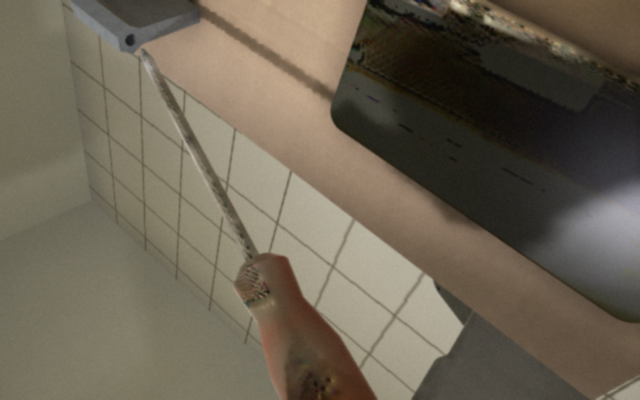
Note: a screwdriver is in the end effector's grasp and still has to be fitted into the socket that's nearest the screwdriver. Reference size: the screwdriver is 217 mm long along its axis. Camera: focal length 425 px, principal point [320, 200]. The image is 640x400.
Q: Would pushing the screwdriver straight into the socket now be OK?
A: Not yet. Tilt the screwdriver's tail end 16° up in the image and 10° away from the camera, pivoting on its leading end. Move the screwdriver 5.9 mm toward the camera. Then push it straight in.
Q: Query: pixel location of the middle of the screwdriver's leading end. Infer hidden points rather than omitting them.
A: [142, 50]
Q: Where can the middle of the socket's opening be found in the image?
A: [131, 40]
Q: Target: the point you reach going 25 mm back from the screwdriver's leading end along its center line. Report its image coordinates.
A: [159, 82]
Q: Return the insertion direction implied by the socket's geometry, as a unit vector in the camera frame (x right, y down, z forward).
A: [-0.75, -0.59, 0.29]
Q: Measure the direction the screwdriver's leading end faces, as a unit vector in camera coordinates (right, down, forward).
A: [-0.50, -0.76, 0.42]
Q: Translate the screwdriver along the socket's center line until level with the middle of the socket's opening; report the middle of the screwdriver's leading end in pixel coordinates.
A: [138, 47]
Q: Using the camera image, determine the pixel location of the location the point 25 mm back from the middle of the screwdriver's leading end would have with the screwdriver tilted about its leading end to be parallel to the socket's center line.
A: [175, 75]
